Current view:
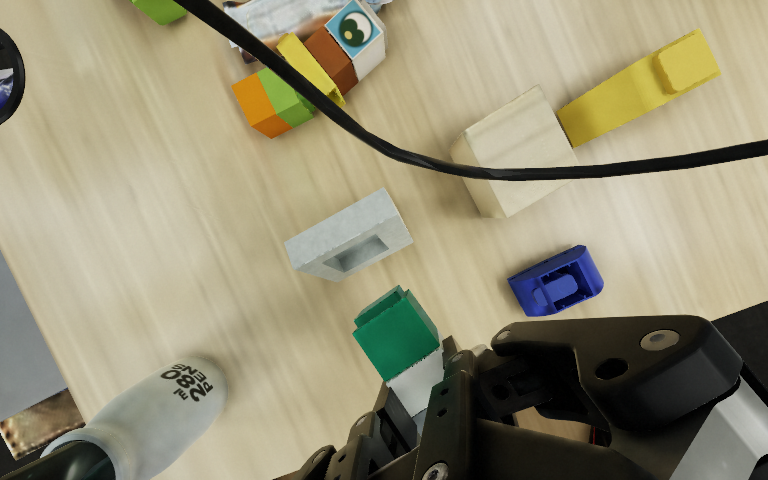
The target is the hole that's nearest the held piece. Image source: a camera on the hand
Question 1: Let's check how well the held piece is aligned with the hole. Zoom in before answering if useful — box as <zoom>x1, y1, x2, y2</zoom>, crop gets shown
<zoom>190, 140, 530, 480</zoom>
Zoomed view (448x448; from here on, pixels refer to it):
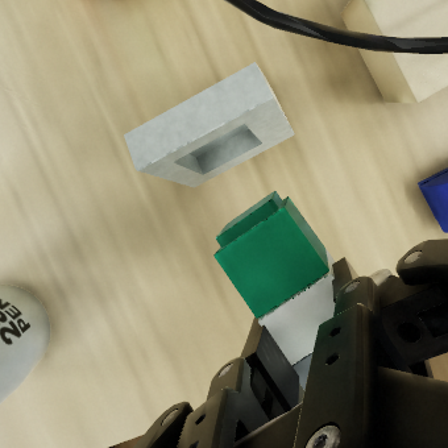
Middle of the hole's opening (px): (221, 152)
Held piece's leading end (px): (247, 212)
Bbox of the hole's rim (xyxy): [171, 123, 263, 175]
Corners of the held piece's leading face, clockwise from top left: (227, 223), (276, 189), (271, 199), (212, 240)
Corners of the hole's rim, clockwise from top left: (171, 162), (244, 123), (263, 143), (203, 175)
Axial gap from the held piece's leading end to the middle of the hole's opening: 33 mm
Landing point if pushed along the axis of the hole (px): (216, 142)
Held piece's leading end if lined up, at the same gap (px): (250, 217)
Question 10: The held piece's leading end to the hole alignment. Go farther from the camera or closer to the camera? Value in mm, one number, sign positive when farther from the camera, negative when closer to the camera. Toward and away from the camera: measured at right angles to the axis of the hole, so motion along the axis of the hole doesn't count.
+14
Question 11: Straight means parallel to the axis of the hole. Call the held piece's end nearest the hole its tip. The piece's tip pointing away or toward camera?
toward
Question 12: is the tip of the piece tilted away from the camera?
no
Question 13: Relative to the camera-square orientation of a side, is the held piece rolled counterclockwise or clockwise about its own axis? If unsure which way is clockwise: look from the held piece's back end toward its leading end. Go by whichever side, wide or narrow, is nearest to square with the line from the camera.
Counterclockwise
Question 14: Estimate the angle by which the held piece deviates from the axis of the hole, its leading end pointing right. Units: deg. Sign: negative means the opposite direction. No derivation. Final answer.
-11
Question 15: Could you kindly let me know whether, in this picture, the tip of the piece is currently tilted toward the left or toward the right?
The tip is tilted toward the left.
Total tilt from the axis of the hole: 18°
